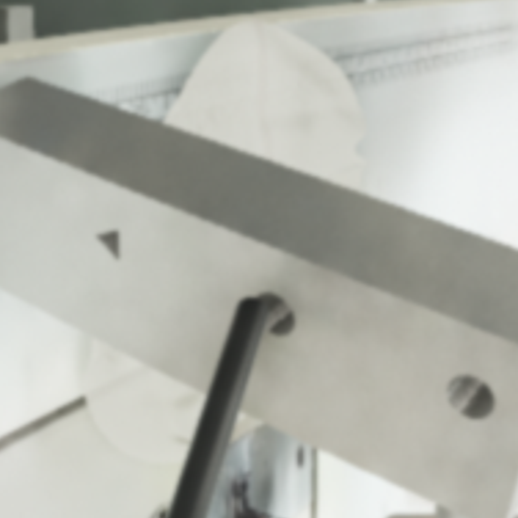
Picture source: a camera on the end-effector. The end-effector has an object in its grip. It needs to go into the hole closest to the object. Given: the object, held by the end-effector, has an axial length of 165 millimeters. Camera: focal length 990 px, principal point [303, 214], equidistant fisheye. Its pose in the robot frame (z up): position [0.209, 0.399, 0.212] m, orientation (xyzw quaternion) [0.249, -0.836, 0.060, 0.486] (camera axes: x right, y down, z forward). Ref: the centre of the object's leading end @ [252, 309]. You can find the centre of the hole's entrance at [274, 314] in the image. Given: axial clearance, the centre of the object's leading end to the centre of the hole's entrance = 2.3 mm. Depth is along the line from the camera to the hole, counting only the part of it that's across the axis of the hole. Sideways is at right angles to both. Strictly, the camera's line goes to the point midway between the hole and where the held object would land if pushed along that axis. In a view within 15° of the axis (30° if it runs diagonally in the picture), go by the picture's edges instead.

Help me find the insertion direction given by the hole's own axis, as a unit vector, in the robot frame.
[-0.61, -0.79, 0.00]

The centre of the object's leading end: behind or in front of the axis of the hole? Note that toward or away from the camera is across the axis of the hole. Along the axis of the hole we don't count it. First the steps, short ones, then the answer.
Leading end at [252, 309], hole at [274, 314]
Gap along the axis ≈ 2.3 mm
Pushed straight in, it lands at [258, 304]
Its miss has a component of 5.6 px away from the viewer
Scale that way ≈ 3.1 px/mm
Offset = 5.6 / 3.1 = 1.8 mm
Answer: behind

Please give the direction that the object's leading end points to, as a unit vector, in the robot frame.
[-0.43, -0.82, -0.36]

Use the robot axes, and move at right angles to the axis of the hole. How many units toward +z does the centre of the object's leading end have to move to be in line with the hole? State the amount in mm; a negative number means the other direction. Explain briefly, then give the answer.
Move toward the bottom of the picture ≈ 3.8 mm, along [-0.58, 0.45, 0.68]
Move away from the viewer ≈ -1.8 mm, along [-0.53, 0.41, -0.74]
z: 3.8 × 0.68 + -1.8 × -0.74 = 3.9 mm
Answer: 3.9

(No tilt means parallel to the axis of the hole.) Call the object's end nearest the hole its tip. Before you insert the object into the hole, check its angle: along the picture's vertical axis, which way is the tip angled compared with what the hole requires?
Up

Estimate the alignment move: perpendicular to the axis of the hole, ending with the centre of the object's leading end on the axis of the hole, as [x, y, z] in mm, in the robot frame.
[-1.3, 1.0, 3.9]

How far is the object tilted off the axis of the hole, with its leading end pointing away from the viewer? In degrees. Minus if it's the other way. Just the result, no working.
10
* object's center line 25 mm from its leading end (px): [228, 387]
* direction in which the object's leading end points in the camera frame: [0.16, -0.56, 0.81]
